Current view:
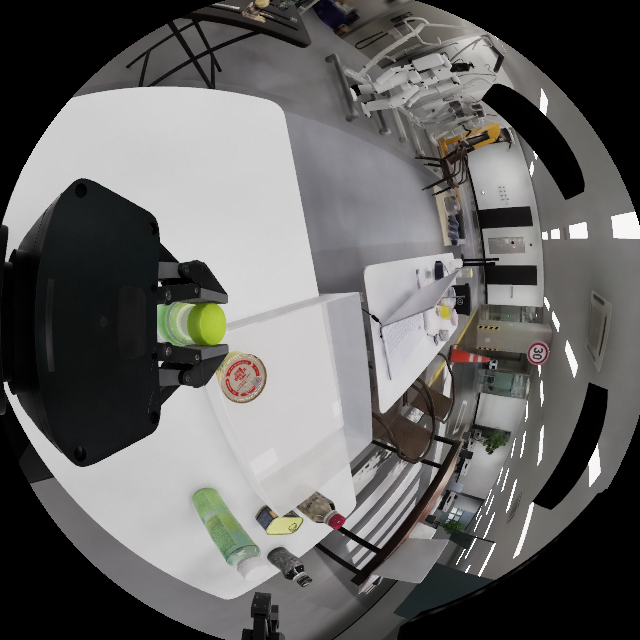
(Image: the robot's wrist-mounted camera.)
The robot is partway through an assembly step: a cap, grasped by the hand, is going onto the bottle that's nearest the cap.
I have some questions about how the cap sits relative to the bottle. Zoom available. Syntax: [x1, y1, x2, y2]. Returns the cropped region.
[140, 280, 240, 380]
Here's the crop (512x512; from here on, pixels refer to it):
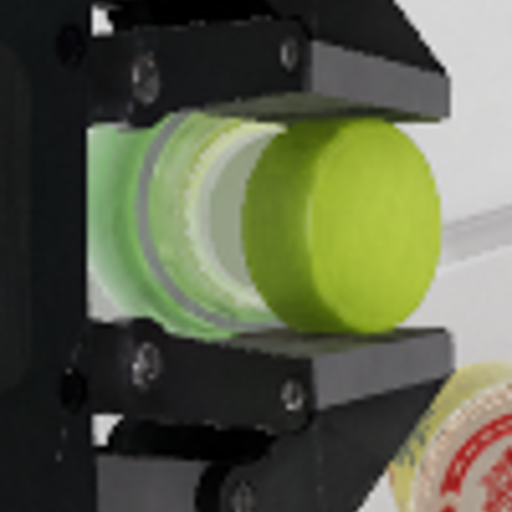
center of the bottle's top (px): [289, 217]
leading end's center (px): [318, 226]
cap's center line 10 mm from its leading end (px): [368, 226]
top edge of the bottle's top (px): [287, 129]
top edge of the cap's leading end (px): [312, 119]
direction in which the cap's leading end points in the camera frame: [-0.96, 0.02, 0.27]
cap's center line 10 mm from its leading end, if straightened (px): [336, 232]
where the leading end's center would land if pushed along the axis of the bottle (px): [301, 221]
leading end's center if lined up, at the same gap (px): [306, 222]
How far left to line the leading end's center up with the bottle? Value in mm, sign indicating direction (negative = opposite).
2
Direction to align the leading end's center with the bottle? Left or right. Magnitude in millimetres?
left, 2 mm
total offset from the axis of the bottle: 2 mm
